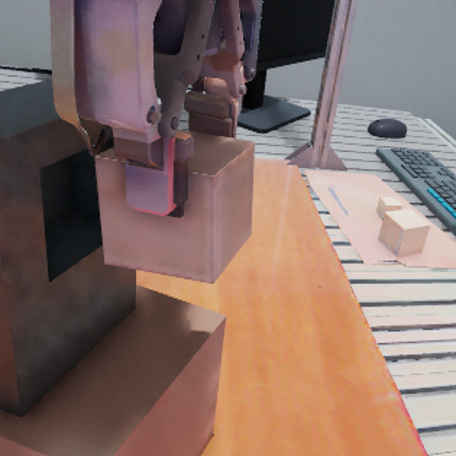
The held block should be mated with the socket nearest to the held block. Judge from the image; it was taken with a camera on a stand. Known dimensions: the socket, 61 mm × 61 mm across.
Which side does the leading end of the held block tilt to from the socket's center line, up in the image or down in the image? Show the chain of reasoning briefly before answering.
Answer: Leading end at (131, 191)
50 mm back along its center line: (219, 206)
If it were straight, that would be at (216, 216)
The difference has a component of 11.1 px up in the image
At about 1.89 px/mm, that's 11.1 / 1.89 = 5.9 mm
Its tail end leans asin(5.9 / 50) = 7° that way, so its leading end points down in the image
Answer: Down
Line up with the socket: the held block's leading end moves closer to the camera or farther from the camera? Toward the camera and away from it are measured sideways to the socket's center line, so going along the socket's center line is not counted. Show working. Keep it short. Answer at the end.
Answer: Leading end at (131, 191), socket at (89, 203)
Gap along the axis ≈ 10.9 mm
Pushed straight in, it lands at (113, 186)
Its miss has a component of 16.8 px farther from the camera
Scale that way ≈ 1.11 px/mm
Offset = 16.8 / 1.11 = 15.1 mm
Answer: Closer
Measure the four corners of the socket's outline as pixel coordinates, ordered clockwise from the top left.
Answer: (39, 168), (126, 131), (126, 228), (48, 282)
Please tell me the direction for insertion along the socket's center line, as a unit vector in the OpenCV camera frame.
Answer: [-0.95, -0.27, 0.12]
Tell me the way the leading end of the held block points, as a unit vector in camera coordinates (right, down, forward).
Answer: [-0.98, -0.16, 0.10]
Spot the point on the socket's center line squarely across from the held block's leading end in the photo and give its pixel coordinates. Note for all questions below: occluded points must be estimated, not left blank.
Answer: (108, 209)
